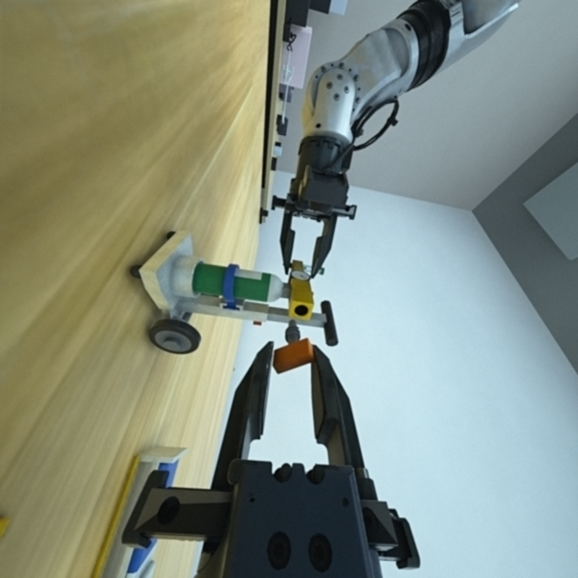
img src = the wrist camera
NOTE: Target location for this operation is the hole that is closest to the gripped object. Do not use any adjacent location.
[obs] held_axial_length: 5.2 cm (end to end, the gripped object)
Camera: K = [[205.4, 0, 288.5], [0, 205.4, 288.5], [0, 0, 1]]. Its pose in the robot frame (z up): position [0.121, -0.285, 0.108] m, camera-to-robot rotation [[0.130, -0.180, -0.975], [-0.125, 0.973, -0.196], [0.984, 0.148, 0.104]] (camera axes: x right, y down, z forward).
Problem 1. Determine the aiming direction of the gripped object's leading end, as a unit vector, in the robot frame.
[-0.83, -0.55, 0.05]
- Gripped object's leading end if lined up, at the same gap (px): (302, 320)
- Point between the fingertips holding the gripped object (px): (292, 344)
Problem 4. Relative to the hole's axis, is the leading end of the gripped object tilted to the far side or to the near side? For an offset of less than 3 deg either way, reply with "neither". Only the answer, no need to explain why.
Far side
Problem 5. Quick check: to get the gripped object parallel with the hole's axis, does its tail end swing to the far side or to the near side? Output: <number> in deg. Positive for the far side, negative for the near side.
+8.8
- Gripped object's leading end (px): (292, 320)
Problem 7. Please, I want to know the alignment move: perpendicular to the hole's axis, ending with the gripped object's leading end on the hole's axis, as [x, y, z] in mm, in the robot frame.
[1.1, -1.1, 8.2]
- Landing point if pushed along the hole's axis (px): (292, 310)
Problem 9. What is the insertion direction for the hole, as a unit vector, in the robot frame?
[-0.74, -0.67, 0.01]
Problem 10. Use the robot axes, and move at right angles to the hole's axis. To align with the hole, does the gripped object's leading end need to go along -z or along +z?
+z
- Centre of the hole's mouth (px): (301, 310)
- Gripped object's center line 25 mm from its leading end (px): (292, 338)
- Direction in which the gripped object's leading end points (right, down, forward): [0.01, -0.38, 0.93]
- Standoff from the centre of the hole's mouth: 13.5 mm
